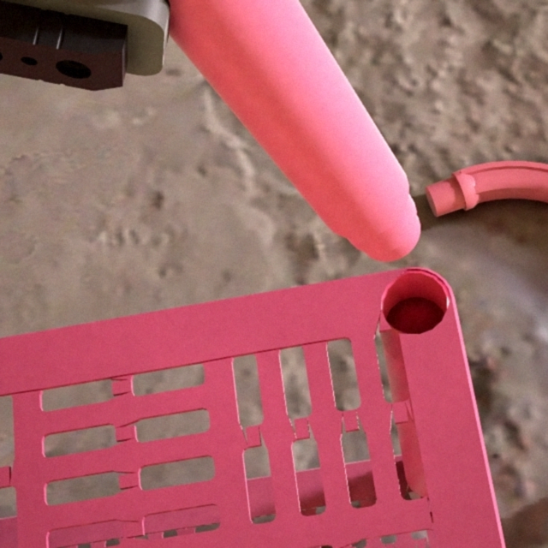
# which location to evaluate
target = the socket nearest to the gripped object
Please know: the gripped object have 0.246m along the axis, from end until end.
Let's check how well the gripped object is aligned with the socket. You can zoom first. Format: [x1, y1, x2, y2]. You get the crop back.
[208, 90, 548, 430]
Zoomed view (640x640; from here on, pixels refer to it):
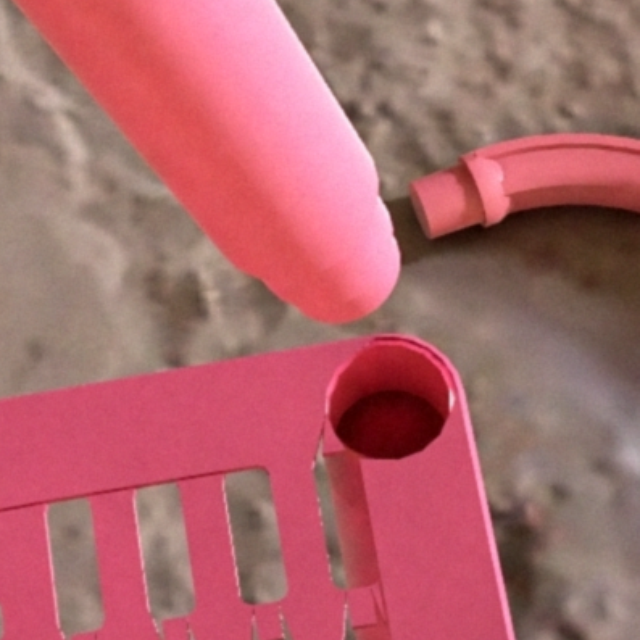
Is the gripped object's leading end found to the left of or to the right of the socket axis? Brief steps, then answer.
Bottom at (341, 267), socket at (387, 402)
Gap along the axis ≈ 56.2 mm
Pushed straight in, it lands at (358, 402)
Its miss has a component of 29.6 px to the left
Scale that way ≈ 5.82 px/mm
Offset = 29.6 / 5.82 = 5.1 mm
Final answer: left
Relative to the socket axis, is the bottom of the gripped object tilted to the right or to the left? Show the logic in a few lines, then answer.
Bottom at (341, 267)
50 mm back along its center line: (234, 118)
If it were straight, that would be at (321, 106)
The difference has a component of 88.1 px to the left
At about 7.77 px/mm, that's 88.1 / 7.77 = 11.3 mm
Its top leans asin(11.3 / 50) = 13° that way, so its bottom points to the right
Final answer: right
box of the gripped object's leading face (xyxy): [284, 212, 399, 323]
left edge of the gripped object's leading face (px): (284, 279)
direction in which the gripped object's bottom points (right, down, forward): [0.36, 0.36, 0.86]
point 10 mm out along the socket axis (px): (385, 380)
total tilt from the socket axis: 13°
